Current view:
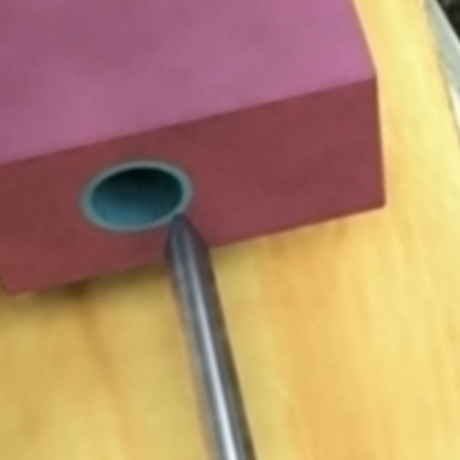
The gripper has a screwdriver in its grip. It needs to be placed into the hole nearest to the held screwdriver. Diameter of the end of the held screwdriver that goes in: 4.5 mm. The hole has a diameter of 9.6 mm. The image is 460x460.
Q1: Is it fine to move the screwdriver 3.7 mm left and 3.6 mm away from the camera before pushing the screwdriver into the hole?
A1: Not yet. Tilt the screwdriver's tail end 7° away from the camera, pivoting on its leading end. Then make that move, and push it straight in.
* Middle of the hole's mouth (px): (137, 197)
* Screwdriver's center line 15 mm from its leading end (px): (204, 336)
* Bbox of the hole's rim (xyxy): [91, 167, 182, 225]
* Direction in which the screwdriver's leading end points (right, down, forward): [-0.24, -0.78, 0.58]
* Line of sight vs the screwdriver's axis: 47°
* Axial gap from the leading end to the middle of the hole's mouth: 6.2 mm
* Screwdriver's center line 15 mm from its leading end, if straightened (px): (206, 347)
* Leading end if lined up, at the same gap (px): (146, 246)
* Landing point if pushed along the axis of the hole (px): (168, 169)
